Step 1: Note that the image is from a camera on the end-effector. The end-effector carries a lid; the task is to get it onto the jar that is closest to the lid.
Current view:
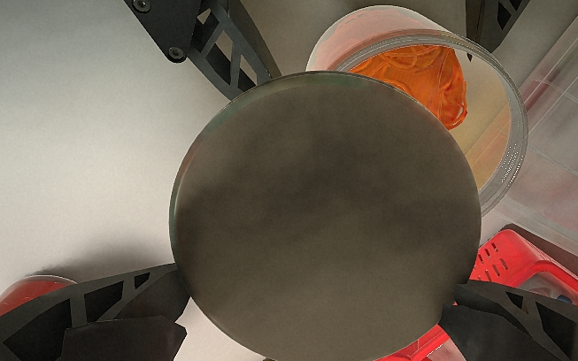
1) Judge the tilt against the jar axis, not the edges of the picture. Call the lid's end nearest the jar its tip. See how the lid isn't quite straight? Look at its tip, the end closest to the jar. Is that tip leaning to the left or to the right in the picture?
Left
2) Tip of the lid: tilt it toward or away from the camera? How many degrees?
Toward, 14°
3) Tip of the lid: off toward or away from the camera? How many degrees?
Away, 14°
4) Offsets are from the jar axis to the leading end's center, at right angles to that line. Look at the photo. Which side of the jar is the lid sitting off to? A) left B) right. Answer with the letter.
A
